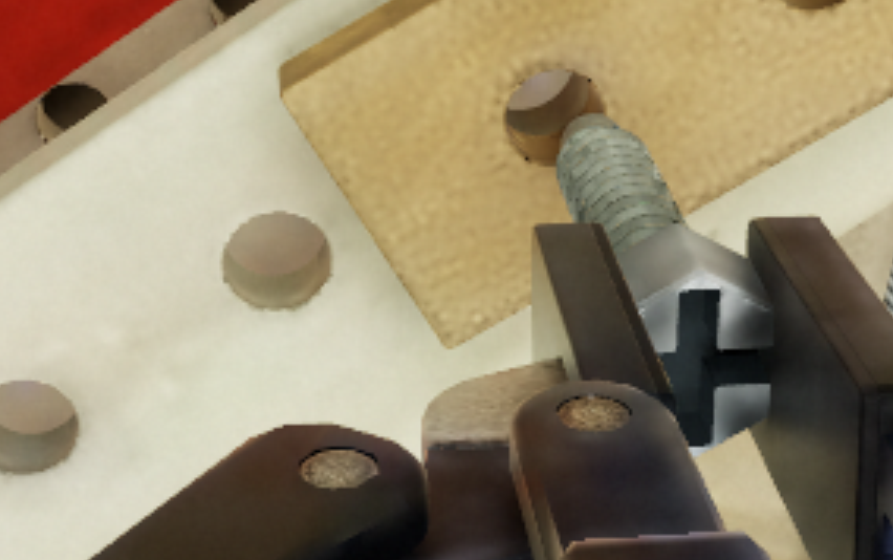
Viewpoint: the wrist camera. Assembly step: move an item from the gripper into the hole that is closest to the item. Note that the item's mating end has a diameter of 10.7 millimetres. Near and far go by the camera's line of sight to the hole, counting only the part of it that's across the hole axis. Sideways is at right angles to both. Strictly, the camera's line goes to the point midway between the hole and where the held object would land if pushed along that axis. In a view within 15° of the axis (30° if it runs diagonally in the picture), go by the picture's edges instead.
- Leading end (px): [590, 140]
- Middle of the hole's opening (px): [555, 118]
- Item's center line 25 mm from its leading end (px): [634, 236]
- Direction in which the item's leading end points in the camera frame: [-0.08, -0.30, 0.95]
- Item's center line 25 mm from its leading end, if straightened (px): [641, 232]
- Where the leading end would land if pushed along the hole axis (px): [581, 122]
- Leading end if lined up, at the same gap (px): [564, 135]
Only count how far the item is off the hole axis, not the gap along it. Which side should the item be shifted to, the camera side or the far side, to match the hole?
The camera side, 2 mm.
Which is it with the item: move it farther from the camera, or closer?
Move it closer to the camera, 2 mm.
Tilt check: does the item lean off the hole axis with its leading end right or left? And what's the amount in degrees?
Right, 2 deg
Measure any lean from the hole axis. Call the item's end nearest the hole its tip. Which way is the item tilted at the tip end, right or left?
Right
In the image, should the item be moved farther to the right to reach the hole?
No
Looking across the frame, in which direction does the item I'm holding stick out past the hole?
To the right.
